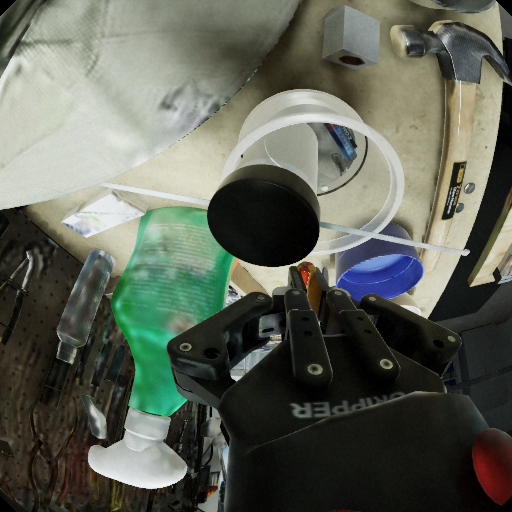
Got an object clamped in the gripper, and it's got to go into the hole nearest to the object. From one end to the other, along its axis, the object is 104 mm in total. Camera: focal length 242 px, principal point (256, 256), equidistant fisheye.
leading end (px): (307, 265)
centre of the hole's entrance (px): (351, 60)
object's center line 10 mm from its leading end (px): (304, 277)
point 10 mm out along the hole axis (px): (350, 76)
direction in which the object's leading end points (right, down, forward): [0.04, -0.82, -0.57]
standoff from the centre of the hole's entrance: 128 mm
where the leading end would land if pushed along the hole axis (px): (338, 58)
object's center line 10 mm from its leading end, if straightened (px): (304, 278)
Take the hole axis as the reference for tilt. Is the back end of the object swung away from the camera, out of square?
Yes
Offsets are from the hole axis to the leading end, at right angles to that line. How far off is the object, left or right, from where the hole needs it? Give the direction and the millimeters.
7 mm left
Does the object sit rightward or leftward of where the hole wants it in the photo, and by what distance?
Leftward, 7 mm
